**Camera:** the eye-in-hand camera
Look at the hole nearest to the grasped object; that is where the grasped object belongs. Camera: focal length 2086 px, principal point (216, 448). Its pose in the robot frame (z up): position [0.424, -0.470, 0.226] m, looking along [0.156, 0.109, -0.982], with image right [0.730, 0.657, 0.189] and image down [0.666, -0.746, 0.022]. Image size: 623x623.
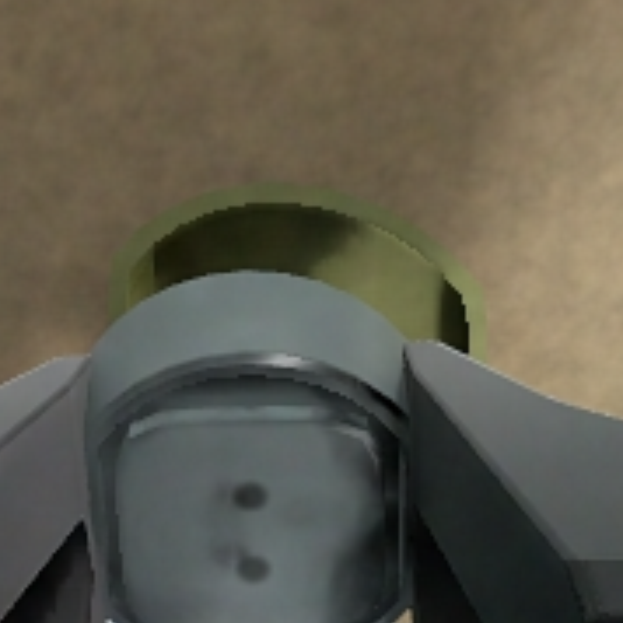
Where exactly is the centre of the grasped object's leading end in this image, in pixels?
(252, 425)
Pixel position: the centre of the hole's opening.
(295, 377)
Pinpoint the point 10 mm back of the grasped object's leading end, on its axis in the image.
(252, 501)
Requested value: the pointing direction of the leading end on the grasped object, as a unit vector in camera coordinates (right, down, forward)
[0.02, -0.56, 0.83]
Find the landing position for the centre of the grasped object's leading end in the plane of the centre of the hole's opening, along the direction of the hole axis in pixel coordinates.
(295, 325)
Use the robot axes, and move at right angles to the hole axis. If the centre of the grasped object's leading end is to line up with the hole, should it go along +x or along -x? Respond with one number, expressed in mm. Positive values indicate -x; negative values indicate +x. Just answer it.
-3.3
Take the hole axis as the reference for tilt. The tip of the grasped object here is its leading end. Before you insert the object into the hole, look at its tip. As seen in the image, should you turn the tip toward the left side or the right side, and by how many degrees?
The right side, 12 degrees
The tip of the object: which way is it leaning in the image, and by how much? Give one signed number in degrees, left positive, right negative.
12°
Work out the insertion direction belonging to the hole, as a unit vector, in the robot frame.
[-0.06, 0.65, -0.76]
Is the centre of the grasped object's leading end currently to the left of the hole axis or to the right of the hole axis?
left
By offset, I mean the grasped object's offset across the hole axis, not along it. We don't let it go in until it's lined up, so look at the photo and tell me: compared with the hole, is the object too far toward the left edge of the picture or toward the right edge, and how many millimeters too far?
Toward the left edge, 1.7 mm
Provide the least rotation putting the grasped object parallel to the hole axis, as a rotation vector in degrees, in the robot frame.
[8, -7, -7]
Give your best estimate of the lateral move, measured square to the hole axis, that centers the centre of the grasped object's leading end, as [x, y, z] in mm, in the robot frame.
[3.3, -2.7, -2.6]
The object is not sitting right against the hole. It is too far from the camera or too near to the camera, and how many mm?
Too near to the camera, by 4.7 mm.
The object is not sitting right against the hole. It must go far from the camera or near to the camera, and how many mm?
Far from the camera, by 4.7 mm.
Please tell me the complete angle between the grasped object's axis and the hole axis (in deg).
13
